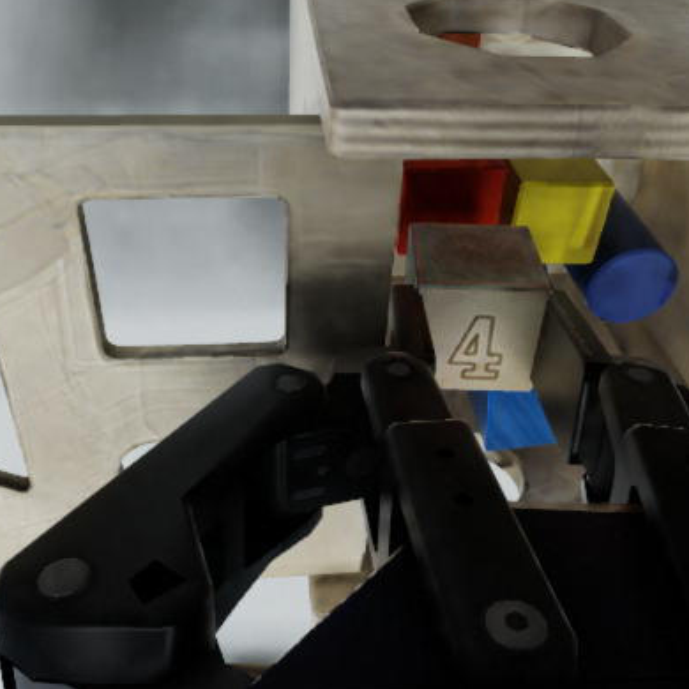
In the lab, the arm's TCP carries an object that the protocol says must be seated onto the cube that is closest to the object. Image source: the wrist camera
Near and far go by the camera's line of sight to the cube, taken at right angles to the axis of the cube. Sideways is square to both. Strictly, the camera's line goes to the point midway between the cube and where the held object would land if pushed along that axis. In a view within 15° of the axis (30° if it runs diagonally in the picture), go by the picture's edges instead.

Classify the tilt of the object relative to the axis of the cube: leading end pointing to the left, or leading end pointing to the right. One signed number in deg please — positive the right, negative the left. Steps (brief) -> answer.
Leading end at (462, 272)
20 mm back along its center line: (473, 320)
If it were straight, that would be at (482, 323)
The difference has a component of 7.7 px to the left
At about 4.36 px/mm, that's 7.7 / 4.36 = 1.8 mm
Its rear end leans asin(1.8 / 20) = 5° that way, so its leading end points to the right
Answer: +5
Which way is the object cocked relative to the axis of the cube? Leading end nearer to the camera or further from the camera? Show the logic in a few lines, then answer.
Leading end at (462, 272)
20 mm back along its center line: (473, 320)
If it were straight, that would be at (482, 323)
The difference has a component of 5.2 px nearer to the camera
At about 3.22 px/mm, that's 5.2 / 3.22 = 1.6 mm
Its rear end leans asin(1.6 / 20) = 5° that way, so its leading end points further from the camera
Answer: further
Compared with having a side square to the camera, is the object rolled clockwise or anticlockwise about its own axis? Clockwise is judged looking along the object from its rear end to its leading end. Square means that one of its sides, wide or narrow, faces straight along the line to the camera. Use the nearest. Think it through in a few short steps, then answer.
Across its leading end, its midline runs from (404, 271) to (520, 274)
Square to the camera, that would run from (406, 284) to (520, 260)
So it's rolled about 16° clockwise
Answer: clockwise
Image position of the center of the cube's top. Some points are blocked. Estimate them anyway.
(451, 213)
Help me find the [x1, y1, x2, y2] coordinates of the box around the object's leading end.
[401, 221, 529, 320]
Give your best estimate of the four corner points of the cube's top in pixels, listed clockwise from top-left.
(403, 169), (508, 166), (494, 253), (397, 257)
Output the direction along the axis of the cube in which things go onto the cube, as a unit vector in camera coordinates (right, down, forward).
[-0.10, -0.57, 0.82]
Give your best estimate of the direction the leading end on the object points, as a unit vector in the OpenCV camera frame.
[0.01, -0.54, 0.84]
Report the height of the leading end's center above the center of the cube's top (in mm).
26.6
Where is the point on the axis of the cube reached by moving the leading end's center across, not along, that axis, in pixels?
(473, 267)
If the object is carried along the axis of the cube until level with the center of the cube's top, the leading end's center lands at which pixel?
(440, 217)
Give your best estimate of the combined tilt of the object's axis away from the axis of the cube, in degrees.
7
